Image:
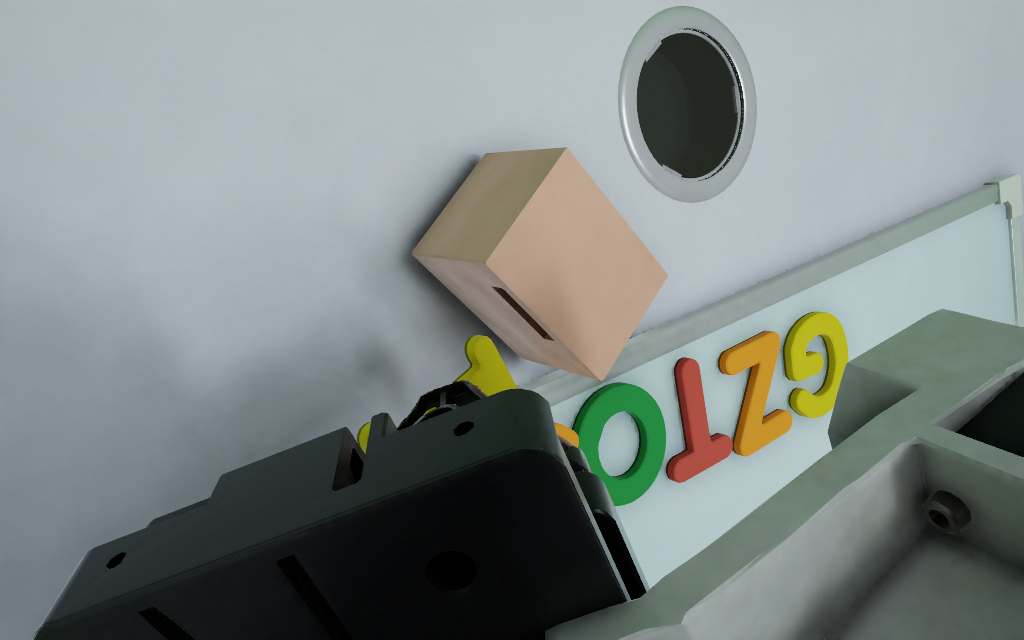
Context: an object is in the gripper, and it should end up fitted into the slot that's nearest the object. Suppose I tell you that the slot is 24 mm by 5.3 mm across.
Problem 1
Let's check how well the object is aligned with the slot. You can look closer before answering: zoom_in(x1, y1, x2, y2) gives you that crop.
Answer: zoom_in(410, 280, 600, 470)
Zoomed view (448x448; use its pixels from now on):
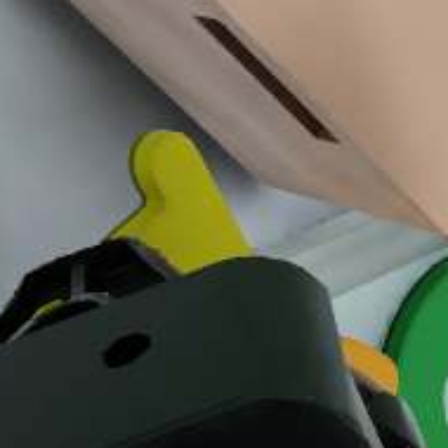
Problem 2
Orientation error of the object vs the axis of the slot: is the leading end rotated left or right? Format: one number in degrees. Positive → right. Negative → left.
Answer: 12
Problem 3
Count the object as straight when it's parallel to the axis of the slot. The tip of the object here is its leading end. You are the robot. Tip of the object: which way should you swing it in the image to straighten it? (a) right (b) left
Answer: b
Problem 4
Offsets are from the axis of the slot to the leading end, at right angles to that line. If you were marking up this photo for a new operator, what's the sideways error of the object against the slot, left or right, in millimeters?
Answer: Right, 2.8 mm
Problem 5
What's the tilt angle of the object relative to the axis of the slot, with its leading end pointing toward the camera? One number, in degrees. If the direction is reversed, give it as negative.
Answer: -18
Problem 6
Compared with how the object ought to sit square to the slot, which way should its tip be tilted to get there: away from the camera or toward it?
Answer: Toward it
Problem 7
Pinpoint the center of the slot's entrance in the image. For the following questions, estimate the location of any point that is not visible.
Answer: (269, 81)
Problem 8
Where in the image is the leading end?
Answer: (218, 201)
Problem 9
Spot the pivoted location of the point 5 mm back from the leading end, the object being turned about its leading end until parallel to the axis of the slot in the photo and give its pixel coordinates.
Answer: (194, 238)
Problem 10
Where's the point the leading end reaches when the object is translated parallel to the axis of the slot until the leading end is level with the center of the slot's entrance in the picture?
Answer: (289, 96)
